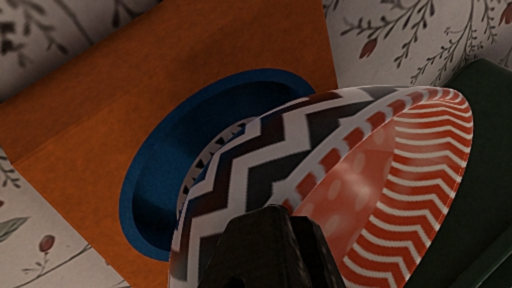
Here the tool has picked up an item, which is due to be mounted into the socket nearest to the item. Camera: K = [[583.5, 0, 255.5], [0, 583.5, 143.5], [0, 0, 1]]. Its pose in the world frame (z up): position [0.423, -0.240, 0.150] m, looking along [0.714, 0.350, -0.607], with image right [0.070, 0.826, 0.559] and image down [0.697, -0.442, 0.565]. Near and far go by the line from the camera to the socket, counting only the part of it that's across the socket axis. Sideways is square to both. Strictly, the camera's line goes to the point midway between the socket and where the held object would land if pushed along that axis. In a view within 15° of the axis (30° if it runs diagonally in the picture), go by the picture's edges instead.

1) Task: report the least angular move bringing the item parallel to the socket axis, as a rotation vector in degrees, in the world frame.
[9, -1, 0]
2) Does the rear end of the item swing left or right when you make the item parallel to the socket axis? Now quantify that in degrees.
Left, 9°
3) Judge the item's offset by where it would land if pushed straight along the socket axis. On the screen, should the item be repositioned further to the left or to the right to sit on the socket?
It should be repositioned further to the right.
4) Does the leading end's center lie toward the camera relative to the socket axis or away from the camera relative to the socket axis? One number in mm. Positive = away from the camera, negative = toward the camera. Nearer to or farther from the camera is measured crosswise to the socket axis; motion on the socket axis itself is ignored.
-5.0
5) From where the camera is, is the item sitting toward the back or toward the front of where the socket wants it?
front
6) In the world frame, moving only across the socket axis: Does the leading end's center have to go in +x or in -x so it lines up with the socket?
+x
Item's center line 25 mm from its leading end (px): (285,220)
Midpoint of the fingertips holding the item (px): (274,219)
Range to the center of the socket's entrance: 20.7 cm
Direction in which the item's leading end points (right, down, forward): [-0.69, -0.49, 0.53]
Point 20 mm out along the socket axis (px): (261,208)
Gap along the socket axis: 6.7 mm
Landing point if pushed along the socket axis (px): (222,167)
